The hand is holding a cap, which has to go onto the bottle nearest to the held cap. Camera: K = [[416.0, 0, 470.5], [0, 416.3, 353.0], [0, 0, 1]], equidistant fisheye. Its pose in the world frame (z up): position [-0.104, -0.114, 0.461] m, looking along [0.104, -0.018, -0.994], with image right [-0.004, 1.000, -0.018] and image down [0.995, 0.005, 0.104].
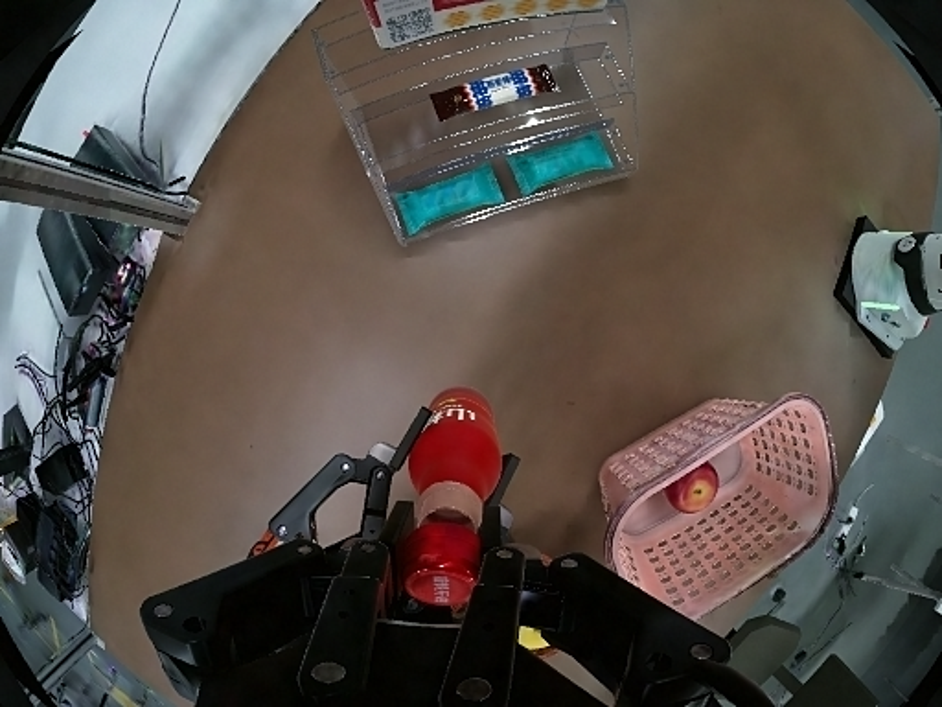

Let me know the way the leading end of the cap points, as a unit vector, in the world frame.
[-0.36, 0.00, -0.93]
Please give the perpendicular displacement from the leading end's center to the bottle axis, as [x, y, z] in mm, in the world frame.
[0.2, 0.1, 0.0]
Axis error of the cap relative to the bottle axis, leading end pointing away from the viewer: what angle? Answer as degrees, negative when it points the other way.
-20.6
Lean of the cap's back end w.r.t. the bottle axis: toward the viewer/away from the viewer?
away
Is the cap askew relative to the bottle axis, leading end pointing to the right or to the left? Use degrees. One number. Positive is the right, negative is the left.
-2.7
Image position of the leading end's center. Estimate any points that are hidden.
(444, 545)
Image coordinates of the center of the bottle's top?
(447, 533)
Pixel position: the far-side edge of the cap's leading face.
(441, 566)
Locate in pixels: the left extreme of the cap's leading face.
(406, 541)
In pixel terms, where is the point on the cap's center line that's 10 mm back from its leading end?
(443, 567)
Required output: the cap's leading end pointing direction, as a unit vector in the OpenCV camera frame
[0.02, -0.45, 0.89]
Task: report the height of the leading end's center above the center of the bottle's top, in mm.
9
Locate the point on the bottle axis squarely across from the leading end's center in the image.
(445, 546)
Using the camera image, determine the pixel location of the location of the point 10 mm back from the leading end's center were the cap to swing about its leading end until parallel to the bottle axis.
(442, 560)
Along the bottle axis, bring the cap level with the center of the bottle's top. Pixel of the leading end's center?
(446, 533)
